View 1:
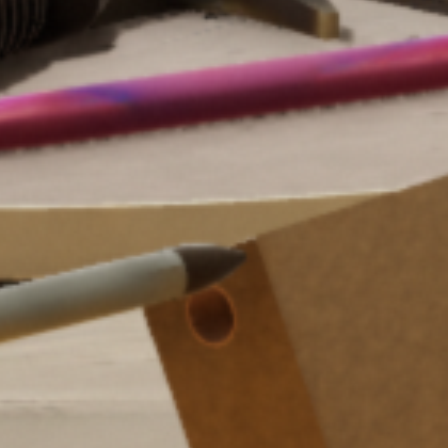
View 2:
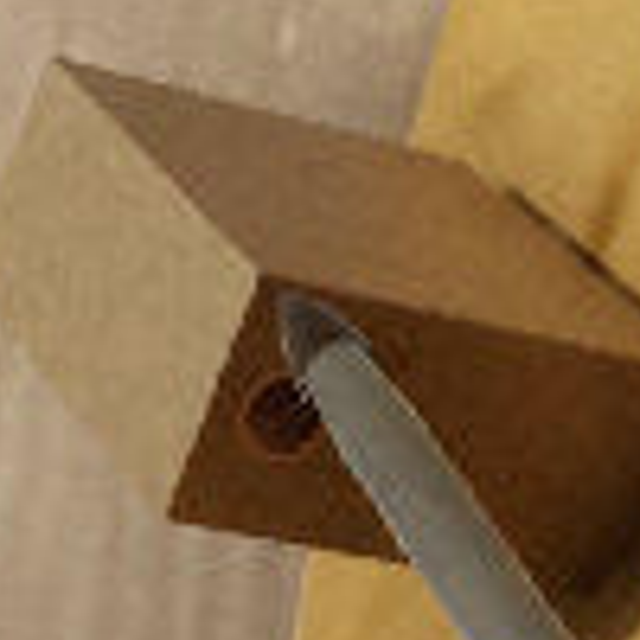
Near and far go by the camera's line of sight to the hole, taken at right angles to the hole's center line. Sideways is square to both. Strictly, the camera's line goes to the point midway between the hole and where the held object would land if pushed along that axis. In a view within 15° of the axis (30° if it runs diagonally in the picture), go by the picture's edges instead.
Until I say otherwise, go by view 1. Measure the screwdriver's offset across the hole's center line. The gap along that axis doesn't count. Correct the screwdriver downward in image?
Yes
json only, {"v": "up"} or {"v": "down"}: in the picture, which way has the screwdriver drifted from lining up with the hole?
{"v": "up"}
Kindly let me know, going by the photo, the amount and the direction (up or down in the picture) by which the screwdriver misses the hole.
Up, 4.5 mm
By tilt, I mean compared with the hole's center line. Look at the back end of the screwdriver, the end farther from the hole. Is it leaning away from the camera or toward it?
Away
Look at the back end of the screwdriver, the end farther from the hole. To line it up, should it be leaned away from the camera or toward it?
Toward it
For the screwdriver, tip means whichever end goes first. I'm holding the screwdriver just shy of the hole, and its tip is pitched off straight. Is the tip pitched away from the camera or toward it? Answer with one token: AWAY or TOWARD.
TOWARD
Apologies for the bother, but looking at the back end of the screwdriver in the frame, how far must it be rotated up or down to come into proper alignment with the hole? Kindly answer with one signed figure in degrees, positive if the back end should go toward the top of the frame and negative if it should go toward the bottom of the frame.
-3°
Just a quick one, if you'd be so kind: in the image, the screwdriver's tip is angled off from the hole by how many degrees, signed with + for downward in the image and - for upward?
+3°
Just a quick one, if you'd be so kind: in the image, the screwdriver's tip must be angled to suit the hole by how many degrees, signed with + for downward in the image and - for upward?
-3°
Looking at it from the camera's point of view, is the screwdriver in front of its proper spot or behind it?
front
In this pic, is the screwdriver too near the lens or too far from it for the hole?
Too near
